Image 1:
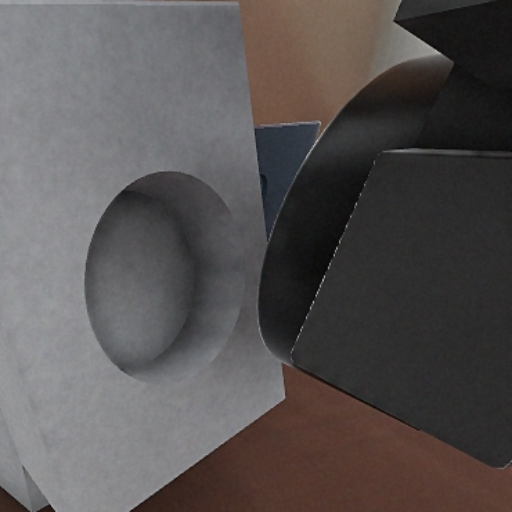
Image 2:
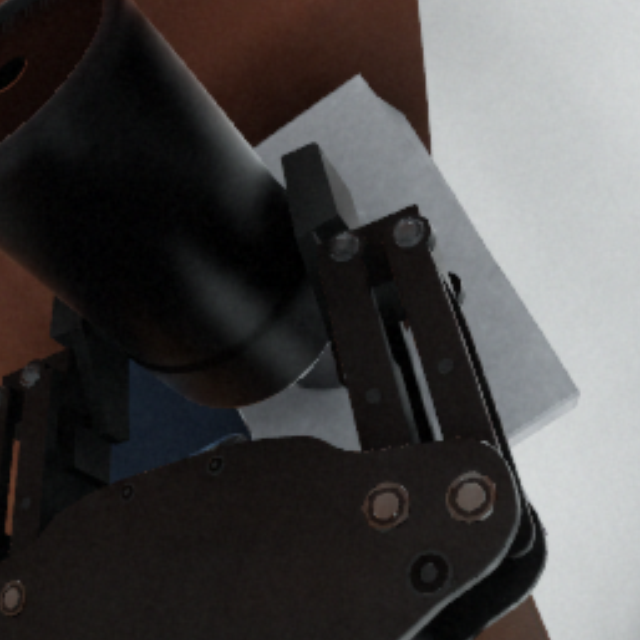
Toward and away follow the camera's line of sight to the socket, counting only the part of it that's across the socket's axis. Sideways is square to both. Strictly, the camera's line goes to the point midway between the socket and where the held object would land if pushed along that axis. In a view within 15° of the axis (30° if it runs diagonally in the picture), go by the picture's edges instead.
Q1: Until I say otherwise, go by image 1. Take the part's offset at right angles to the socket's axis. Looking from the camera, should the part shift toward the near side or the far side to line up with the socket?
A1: Near side

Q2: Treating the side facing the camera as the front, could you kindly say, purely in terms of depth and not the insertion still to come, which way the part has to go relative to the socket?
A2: Toward the front

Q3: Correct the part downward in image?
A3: Yes

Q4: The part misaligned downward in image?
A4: No

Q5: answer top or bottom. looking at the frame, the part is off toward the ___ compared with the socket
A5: top

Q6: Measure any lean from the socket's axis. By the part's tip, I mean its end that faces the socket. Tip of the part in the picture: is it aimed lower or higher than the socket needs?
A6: higher

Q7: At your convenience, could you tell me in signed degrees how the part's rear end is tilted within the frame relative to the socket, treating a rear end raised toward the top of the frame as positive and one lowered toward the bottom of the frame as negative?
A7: -17°
